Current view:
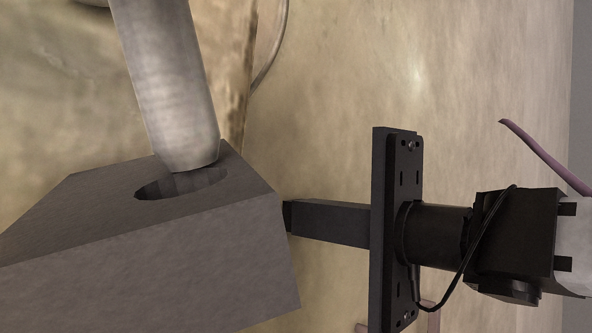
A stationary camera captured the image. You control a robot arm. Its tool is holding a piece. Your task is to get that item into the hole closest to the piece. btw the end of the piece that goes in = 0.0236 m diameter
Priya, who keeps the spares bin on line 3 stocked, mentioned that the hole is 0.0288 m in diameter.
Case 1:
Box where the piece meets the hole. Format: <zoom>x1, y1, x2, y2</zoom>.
<zoom>70, 0, 320, 250</zoom>
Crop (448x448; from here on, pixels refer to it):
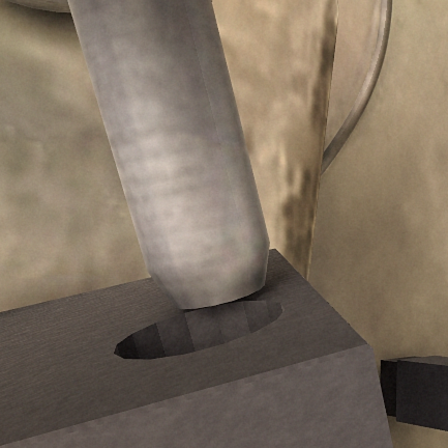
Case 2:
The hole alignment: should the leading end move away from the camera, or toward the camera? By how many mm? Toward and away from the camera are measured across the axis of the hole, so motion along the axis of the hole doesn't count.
Toward, 17.5 mm
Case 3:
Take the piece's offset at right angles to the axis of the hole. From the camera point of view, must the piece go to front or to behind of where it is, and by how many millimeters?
To front, 17.5 mm
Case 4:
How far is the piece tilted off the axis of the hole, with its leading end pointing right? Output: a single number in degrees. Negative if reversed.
0
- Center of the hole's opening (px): [201, 327]
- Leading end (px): [220, 294]
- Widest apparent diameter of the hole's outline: 175 px
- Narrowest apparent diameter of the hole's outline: 40 px
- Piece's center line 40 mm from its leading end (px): [164, 87]
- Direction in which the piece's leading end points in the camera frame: [0.18, 0.95, 0.26]
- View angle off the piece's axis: 78 deg
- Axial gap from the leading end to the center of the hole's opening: 1.2 mm
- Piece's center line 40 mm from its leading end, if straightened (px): [165, 87]
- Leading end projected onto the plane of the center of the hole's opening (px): [221, 300]
